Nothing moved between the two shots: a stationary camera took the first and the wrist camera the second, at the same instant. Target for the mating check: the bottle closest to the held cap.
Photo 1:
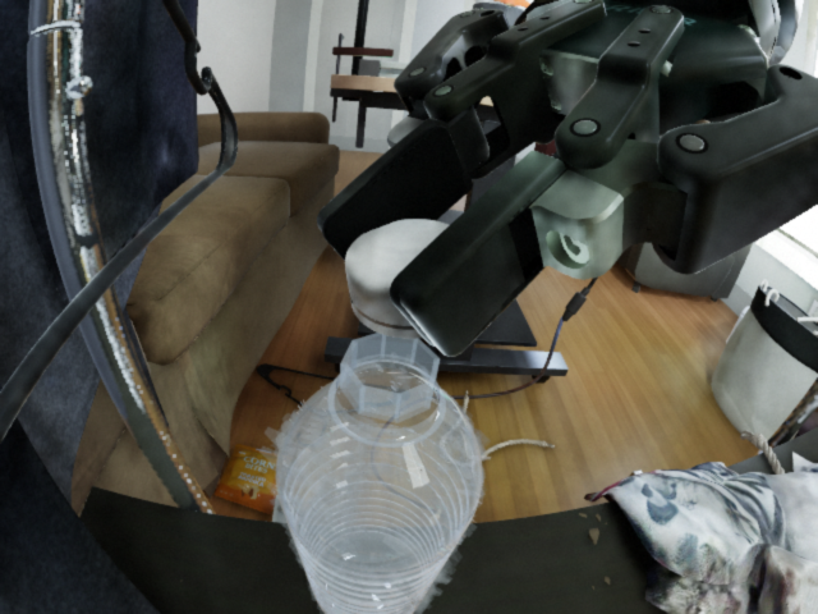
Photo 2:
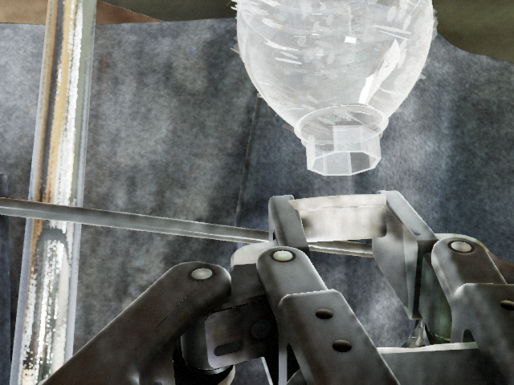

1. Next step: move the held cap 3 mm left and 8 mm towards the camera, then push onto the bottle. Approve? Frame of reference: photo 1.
No. Swing the held cap's tail end 9° right and 10° away from the camera, pivoting on its leading end. Then make that move, and push it straight on.
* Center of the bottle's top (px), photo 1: (391, 361)
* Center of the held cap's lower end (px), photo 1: (413, 293)
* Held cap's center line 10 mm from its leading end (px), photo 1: (411, 256)
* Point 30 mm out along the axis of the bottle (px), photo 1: (405, 238)
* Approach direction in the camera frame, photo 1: [-0.11, 0.84, 0.54]
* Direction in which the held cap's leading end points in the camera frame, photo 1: [0.06, 0.74, 0.67]
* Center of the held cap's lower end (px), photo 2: (335, 198)
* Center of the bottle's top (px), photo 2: (343, 163)
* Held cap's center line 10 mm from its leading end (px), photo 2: (338, 233)
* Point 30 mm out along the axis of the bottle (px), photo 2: (351, 258)
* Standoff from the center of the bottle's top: 14 mm
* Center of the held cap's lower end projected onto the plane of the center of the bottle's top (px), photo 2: (332, 154)
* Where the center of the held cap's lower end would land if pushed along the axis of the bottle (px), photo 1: (406, 340)
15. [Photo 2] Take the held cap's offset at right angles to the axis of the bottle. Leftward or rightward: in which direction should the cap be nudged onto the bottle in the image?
Rightward
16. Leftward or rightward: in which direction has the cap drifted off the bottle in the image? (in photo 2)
Leftward
